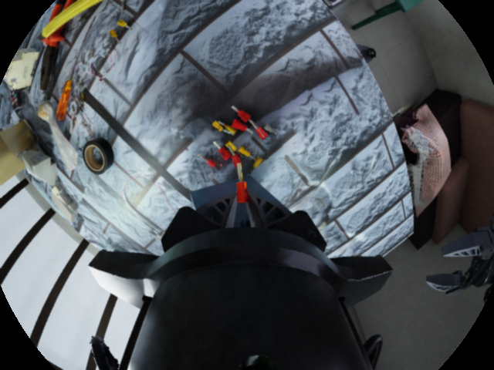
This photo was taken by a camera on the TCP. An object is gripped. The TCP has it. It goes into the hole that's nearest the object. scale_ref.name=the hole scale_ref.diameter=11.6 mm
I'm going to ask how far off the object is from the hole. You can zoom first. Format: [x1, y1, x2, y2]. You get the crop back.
[190, 110, 310, 230]
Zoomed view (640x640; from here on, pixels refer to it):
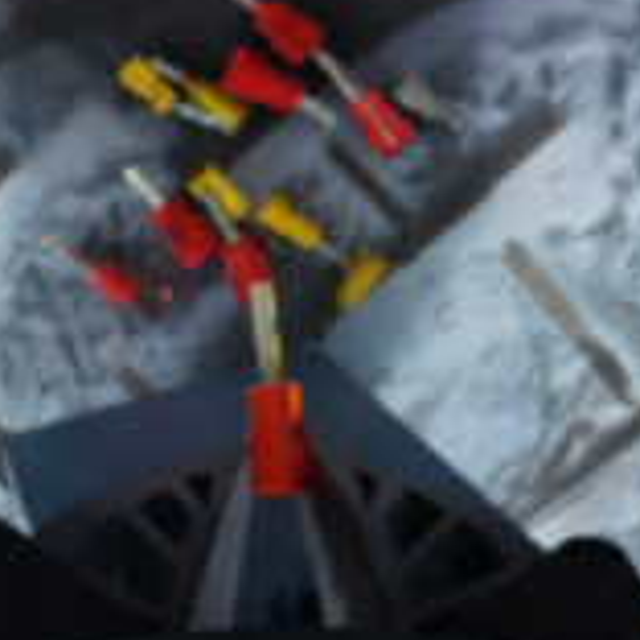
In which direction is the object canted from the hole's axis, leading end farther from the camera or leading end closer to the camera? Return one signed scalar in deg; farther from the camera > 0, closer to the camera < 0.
-24
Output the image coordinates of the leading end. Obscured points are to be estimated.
[283, 488]
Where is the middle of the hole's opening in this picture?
[295, 609]
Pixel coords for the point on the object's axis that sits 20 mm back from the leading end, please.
[271, 362]
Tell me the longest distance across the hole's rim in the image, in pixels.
65
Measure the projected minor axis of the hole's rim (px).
43
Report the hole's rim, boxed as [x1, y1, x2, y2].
[263, 588, 328, 631]
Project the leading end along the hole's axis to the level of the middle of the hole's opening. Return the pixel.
[297, 619]
